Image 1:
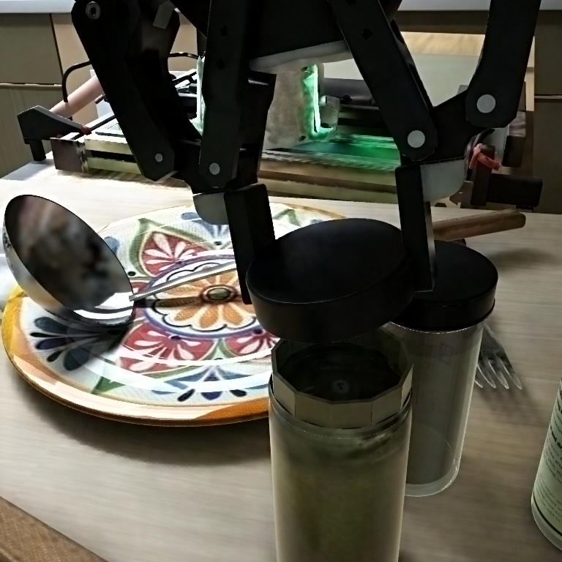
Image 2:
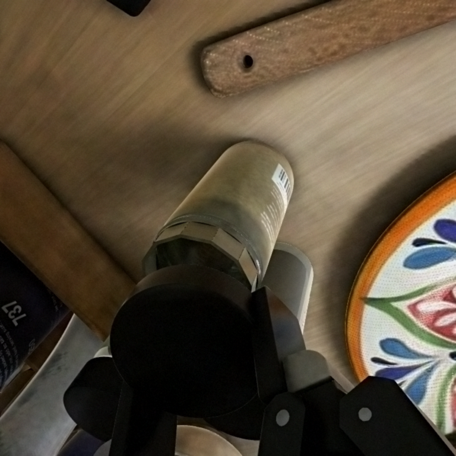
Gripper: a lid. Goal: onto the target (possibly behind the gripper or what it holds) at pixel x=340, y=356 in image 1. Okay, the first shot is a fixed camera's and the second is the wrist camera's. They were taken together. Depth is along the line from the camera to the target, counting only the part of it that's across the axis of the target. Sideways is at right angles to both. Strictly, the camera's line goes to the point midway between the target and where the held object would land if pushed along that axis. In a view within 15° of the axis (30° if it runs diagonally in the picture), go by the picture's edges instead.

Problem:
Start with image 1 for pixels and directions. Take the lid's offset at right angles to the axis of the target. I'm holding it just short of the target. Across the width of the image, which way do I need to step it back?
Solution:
To the right.
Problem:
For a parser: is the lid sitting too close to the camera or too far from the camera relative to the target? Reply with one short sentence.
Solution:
It is too far from the camera.
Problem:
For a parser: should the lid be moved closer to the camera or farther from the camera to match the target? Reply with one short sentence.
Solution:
It should be moved closer to the camera.
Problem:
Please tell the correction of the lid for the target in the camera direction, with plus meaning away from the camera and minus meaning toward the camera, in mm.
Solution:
-7.6 mm
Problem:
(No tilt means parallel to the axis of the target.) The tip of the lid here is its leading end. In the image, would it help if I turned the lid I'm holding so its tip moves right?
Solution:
No
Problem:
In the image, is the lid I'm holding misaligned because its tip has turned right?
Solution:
Yes
